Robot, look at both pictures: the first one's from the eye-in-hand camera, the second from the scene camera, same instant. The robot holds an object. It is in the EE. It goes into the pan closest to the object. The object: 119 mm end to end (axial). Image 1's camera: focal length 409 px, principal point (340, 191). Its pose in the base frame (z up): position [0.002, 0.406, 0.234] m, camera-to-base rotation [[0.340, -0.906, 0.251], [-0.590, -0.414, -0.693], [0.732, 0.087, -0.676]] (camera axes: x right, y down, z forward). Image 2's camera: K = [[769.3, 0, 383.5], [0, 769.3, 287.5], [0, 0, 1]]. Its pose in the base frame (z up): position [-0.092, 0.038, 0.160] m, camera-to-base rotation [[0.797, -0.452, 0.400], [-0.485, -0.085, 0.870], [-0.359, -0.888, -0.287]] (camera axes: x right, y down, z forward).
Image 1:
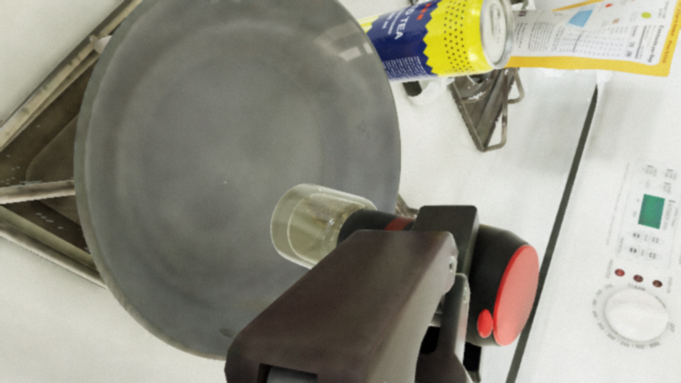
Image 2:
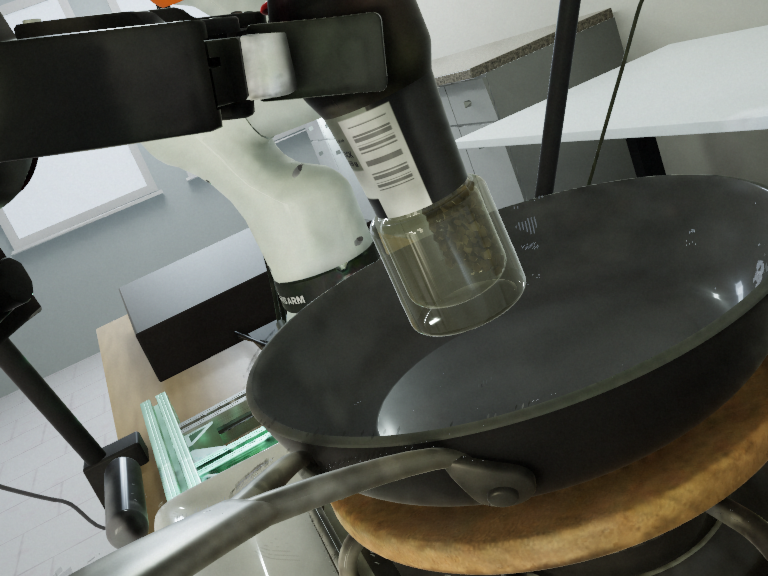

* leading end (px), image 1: (299, 220)
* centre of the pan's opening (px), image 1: (293, 170)
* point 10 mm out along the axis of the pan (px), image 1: (305, 171)
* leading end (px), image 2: (470, 305)
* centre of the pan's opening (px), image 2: (498, 282)
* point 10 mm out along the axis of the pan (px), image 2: (489, 258)
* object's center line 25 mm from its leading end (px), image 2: (442, 243)
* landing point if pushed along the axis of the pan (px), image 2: (474, 315)
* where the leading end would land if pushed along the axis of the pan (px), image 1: (295, 219)

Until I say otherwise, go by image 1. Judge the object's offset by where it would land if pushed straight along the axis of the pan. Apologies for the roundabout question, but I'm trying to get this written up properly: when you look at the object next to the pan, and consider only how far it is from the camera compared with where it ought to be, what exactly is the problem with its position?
It's too far from the camera

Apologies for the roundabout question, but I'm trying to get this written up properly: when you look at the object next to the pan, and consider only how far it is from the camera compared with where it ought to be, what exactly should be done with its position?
Move it closer to the camera

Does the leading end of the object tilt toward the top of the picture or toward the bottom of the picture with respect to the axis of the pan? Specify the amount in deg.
5° up

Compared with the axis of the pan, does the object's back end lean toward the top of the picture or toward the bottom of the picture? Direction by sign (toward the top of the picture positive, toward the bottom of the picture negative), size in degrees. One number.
-5

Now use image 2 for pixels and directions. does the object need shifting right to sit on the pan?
yes

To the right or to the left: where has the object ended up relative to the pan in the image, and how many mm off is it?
To the left, 12.3 mm
